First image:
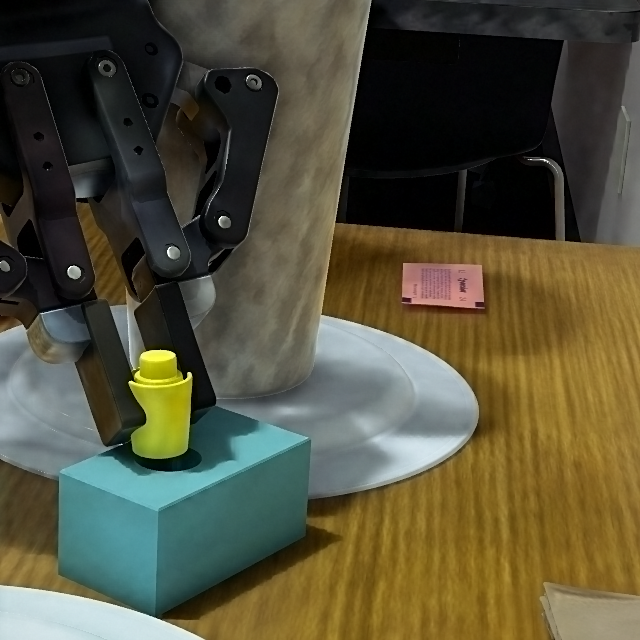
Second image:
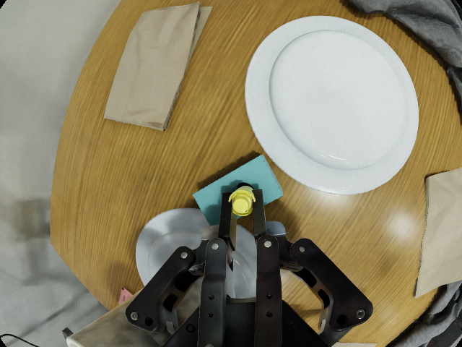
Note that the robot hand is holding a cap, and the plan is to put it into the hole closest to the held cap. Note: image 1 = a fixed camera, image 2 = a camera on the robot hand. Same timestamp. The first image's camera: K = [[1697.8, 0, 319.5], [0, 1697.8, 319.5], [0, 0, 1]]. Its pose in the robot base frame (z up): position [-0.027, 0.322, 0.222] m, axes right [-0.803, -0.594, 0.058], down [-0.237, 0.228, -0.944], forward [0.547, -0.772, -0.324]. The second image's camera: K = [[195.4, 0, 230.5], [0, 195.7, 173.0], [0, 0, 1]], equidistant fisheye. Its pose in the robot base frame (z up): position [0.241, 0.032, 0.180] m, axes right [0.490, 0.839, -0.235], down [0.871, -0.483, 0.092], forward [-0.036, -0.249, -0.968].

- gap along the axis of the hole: 3 mm
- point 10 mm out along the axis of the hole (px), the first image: (169, 424)
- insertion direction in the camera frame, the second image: [0.23, -0.09, 0.97]
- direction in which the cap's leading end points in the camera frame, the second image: [0.20, -0.14, 0.97]
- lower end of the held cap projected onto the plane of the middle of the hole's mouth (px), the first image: (159, 458)

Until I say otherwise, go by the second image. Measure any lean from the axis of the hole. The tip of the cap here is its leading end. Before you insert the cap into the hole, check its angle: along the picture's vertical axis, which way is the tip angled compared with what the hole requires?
Up

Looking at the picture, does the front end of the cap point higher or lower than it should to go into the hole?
higher

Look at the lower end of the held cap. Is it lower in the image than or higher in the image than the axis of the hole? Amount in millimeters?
0 mm
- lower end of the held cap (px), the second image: (245, 195)

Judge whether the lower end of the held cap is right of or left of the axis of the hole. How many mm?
right, 2 mm

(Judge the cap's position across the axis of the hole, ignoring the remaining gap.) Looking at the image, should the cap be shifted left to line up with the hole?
Yes

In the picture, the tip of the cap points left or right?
left
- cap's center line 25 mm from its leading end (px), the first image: (158, 362)
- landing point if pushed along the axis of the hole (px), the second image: (246, 194)
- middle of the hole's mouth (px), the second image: (243, 194)
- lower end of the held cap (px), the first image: (160, 448)
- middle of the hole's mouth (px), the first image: (167, 457)
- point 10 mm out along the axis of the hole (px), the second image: (241, 196)

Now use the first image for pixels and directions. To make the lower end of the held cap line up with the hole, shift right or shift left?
right

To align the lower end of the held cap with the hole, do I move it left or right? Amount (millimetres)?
right, 2 mm
